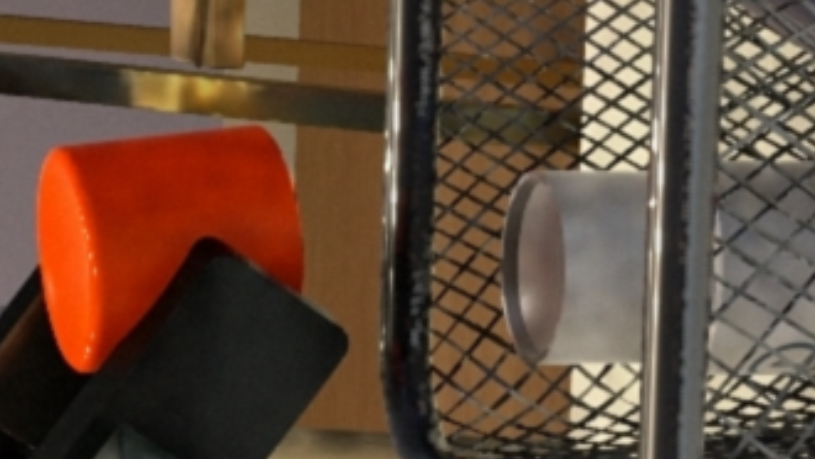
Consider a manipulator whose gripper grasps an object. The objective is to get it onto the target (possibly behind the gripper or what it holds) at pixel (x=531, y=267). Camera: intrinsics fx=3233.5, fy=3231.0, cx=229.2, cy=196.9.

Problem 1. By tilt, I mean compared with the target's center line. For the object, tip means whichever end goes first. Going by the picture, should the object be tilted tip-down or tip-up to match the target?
tip-down
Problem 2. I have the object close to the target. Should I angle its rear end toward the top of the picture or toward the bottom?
Top
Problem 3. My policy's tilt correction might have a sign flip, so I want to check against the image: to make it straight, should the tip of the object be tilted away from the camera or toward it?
The tip should be tilted toward the camera.
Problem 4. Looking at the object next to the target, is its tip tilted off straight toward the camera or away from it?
Its tip is tilted off away from the camera.
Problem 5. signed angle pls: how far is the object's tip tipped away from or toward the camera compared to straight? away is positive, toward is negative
+2.4°
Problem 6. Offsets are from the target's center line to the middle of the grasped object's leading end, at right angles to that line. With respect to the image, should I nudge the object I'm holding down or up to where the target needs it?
down
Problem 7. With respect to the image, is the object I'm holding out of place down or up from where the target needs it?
up
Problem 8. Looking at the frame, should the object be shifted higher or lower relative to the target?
Lower
